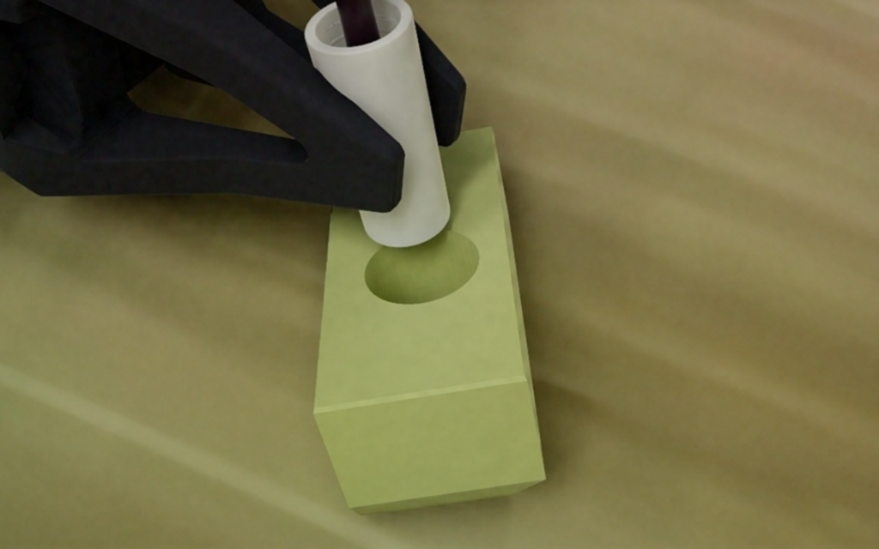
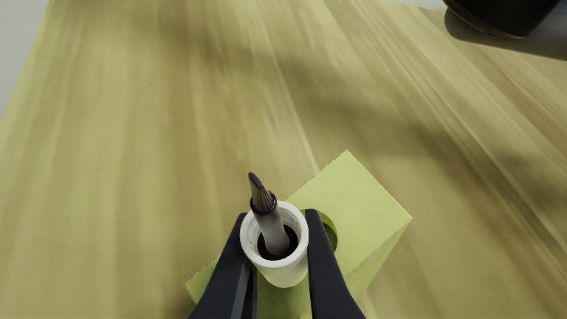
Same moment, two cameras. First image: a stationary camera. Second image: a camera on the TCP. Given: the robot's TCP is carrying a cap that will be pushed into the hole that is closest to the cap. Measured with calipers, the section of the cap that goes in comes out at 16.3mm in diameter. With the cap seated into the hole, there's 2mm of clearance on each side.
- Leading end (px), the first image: [407, 218]
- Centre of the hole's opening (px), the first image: [421, 265]
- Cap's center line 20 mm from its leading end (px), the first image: [385, 129]
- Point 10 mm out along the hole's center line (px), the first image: [409, 219]
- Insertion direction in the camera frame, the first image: [0.19, 0.76, 0.62]
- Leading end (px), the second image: [284, 263]
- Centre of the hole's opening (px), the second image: [307, 238]
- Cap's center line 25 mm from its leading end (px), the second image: [278, 246]
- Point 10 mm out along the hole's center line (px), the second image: [304, 233]
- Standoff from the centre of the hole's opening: 3 mm
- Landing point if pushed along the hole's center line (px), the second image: [285, 264]
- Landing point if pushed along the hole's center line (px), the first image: [410, 230]
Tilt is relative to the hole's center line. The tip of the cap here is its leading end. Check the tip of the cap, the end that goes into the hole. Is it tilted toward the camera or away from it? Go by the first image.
Away from it
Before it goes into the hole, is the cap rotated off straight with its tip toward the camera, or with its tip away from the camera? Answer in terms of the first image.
It's rotated with its tip away from the camera.
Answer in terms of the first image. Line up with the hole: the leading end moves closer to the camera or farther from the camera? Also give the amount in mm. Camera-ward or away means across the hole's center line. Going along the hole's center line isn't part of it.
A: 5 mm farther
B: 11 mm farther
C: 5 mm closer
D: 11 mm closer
D
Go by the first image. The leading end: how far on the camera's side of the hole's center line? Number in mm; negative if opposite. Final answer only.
-11
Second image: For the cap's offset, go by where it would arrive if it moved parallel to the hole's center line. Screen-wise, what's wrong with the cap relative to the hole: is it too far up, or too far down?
It's too far down on the screen.
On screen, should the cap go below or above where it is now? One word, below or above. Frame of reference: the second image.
above
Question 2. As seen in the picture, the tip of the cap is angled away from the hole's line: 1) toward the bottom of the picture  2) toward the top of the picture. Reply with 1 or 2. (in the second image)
1
